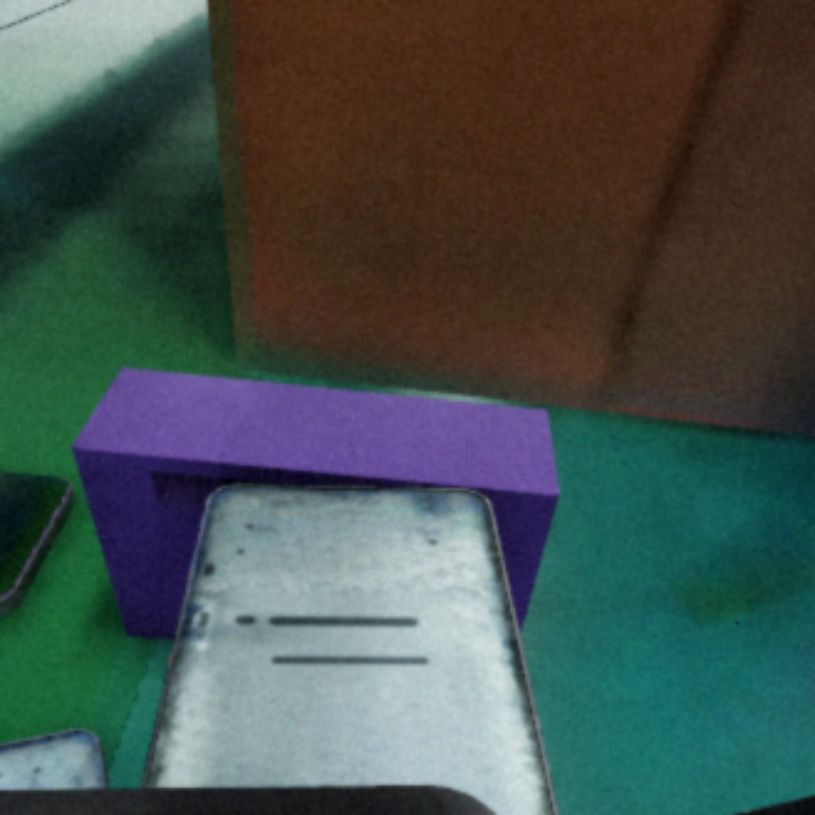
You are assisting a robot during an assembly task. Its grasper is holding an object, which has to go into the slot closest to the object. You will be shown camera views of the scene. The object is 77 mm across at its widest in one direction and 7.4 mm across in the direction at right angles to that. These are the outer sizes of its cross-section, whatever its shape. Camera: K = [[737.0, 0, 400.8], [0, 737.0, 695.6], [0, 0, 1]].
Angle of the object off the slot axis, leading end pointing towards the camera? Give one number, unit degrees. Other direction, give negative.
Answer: -2

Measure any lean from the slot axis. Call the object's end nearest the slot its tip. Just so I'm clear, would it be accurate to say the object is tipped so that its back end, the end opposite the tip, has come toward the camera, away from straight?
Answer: Yes

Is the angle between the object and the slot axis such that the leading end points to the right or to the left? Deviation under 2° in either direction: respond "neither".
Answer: Left

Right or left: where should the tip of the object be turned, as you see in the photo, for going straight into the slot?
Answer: right

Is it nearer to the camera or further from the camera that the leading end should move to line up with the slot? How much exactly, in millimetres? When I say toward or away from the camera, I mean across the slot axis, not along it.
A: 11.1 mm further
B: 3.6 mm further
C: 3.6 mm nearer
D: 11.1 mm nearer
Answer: A

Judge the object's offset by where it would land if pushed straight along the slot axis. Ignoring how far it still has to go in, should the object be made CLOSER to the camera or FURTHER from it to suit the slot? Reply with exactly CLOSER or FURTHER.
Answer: FURTHER

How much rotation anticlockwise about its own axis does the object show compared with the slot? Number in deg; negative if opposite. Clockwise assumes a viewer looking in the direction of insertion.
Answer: 1

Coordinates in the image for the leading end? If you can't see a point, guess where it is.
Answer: (351, 497)

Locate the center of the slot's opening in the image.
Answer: (289, 499)

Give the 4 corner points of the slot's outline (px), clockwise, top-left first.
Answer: (150, 471), (426, 497), (423, 526), (156, 501)

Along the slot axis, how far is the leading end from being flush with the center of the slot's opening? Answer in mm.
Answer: 7.0 mm

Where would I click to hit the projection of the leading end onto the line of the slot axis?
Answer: (286, 513)

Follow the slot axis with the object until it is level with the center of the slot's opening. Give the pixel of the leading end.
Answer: (353, 482)
